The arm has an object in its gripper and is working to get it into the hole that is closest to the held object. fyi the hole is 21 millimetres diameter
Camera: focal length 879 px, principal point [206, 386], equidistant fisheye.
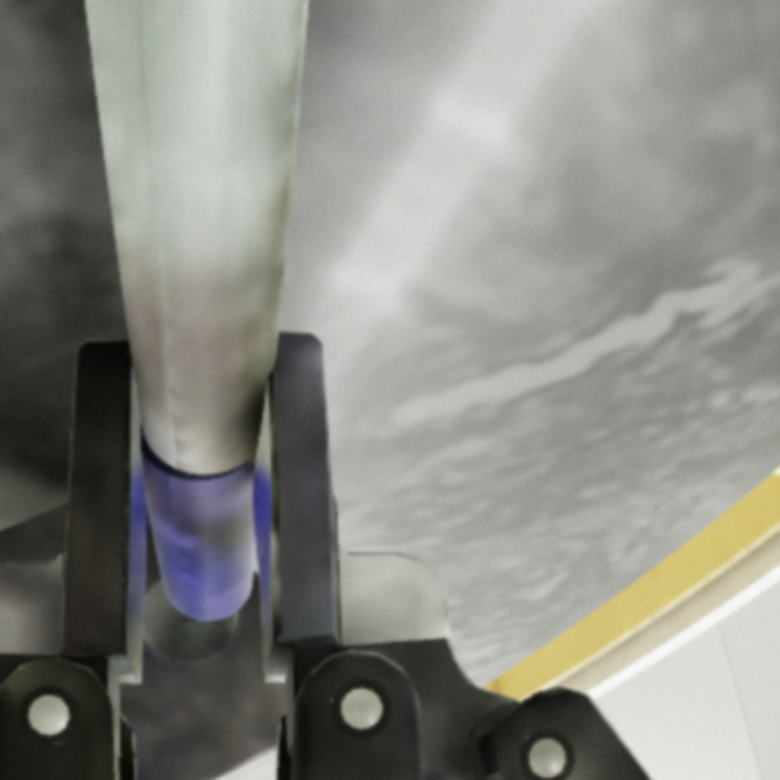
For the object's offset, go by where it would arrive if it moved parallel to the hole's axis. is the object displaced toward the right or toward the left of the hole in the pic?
toward the right
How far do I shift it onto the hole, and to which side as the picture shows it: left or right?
5.1 mm to the left
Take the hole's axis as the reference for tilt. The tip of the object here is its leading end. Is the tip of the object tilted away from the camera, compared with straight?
Yes
